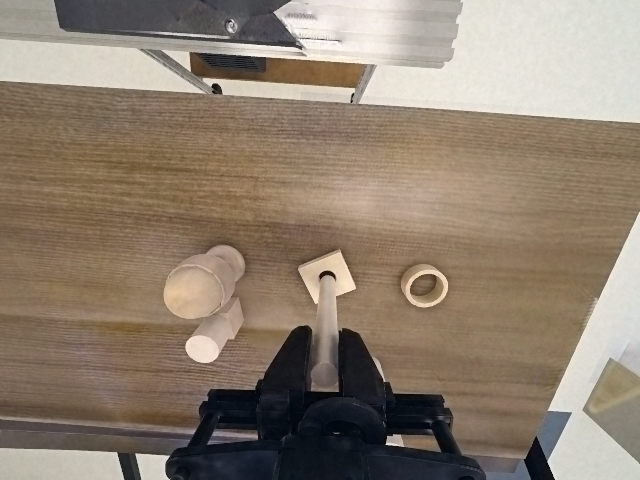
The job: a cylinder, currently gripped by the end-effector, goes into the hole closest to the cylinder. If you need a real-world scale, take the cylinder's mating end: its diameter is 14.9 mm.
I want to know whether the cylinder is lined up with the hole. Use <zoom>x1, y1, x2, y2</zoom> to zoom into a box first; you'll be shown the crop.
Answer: <zoom>290, 230, 390, 330</zoom>
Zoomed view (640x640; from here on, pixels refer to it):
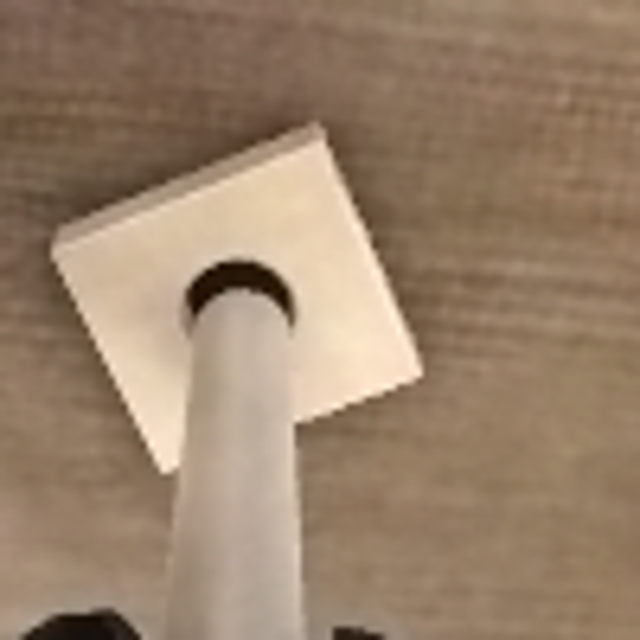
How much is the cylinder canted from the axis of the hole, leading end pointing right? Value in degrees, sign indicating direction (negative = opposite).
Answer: 0
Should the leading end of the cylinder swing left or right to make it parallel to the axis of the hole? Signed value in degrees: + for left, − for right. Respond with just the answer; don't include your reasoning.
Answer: 0
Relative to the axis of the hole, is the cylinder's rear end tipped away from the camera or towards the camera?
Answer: Towards
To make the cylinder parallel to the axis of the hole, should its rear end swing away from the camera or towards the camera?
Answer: Away
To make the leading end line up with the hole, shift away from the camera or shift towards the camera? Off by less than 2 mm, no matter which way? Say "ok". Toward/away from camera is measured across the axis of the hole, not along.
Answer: Towards
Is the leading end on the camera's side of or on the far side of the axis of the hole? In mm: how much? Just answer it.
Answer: 3.5 mm to the far side
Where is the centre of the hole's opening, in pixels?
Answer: (238, 311)
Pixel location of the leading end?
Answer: (241, 334)
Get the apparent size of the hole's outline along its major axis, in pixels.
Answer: 110
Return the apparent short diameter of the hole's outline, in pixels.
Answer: 100
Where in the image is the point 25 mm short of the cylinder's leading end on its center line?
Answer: (241, 403)
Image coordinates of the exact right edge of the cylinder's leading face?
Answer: (289, 334)
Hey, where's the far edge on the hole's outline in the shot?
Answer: (239, 362)
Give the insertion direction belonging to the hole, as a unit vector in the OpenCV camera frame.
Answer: [0.02, -0.28, 0.96]
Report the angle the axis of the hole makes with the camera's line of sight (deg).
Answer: 26
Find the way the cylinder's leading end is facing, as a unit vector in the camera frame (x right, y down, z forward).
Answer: [0.03, -0.21, 0.98]
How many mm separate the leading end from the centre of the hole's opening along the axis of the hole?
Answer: 0.8 mm
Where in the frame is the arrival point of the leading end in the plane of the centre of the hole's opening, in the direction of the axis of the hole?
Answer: (241, 332)
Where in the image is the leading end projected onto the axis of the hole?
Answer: (238, 314)
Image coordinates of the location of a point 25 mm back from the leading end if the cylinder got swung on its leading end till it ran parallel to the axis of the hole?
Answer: (243, 417)
